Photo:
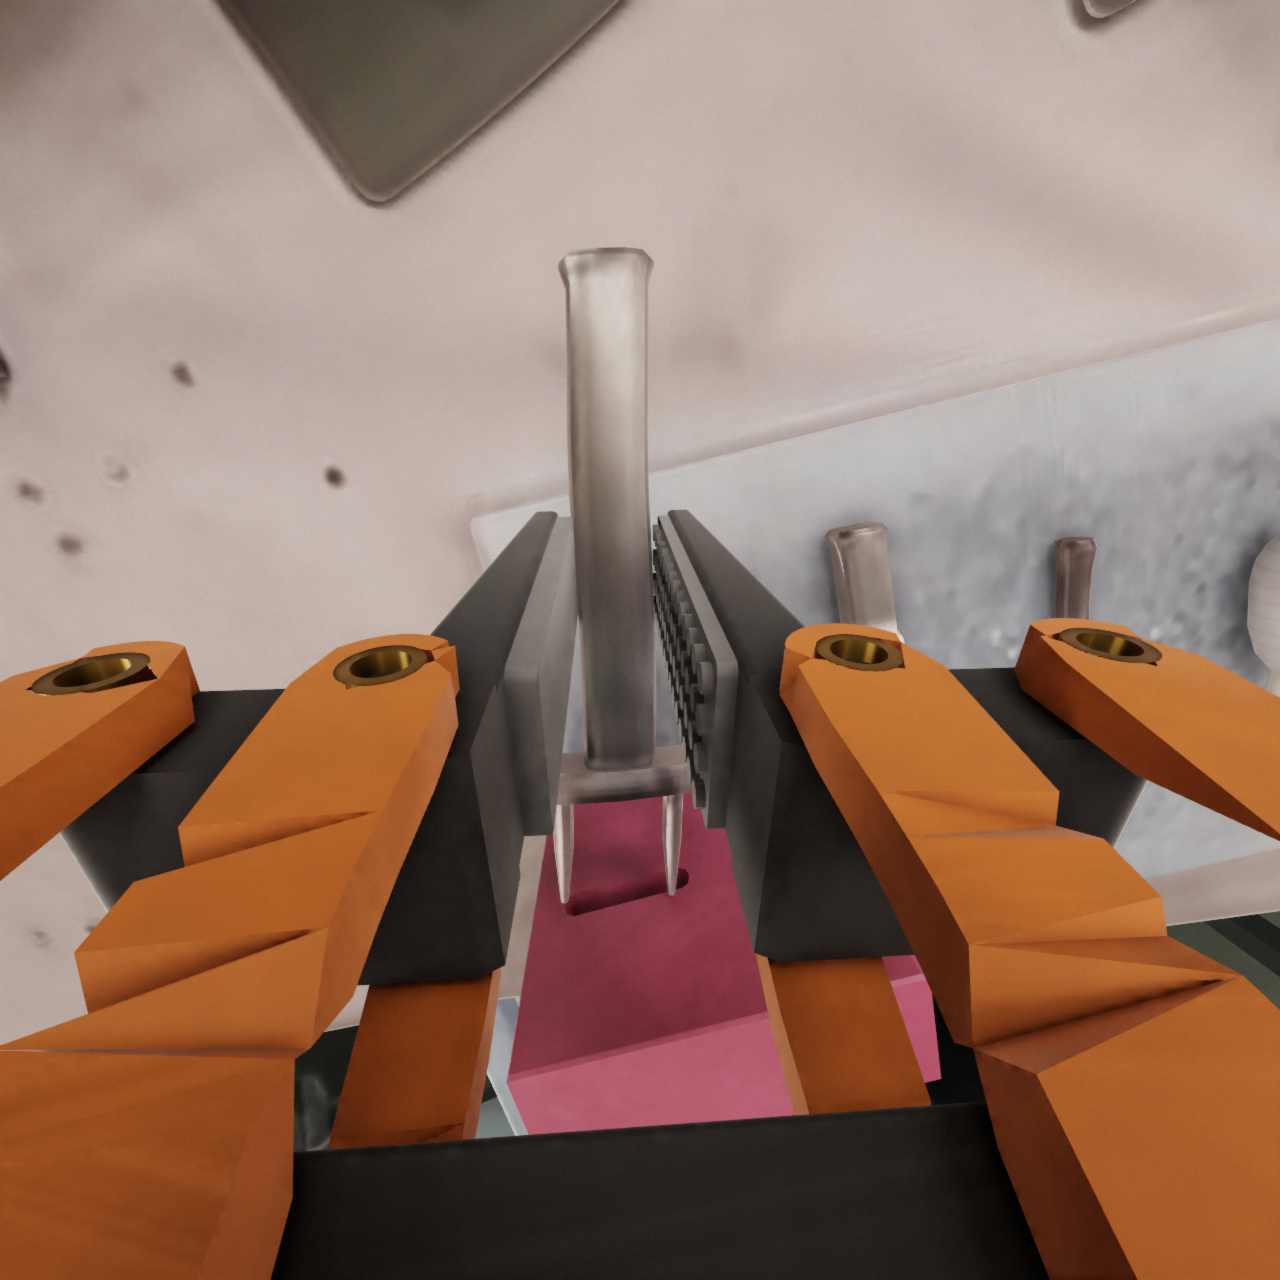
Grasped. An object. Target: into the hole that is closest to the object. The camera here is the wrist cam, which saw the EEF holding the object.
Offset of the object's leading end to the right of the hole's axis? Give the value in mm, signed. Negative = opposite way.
-2.3
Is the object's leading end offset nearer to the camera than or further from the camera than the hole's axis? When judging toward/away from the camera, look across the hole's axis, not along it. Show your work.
Leading end at (618, 897), hole at (626, 891)
Gap along the axis ≈ 3.0 mm
Pushed straight in, it lands at (621, 908)
Its miss has a component of 13.6 px nearer to the camera
Scale that way ≈ 3.02 px/mm
Offset = 13.6 / 3.02 = 4.5 mm
Answer: Nearer
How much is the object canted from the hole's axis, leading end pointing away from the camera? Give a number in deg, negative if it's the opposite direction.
-3
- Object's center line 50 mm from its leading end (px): (611, 686)
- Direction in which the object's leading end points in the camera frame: [0.02, 0.98, 0.20]
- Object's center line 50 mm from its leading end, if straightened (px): (558, 700)
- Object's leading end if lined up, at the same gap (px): (623, 881)
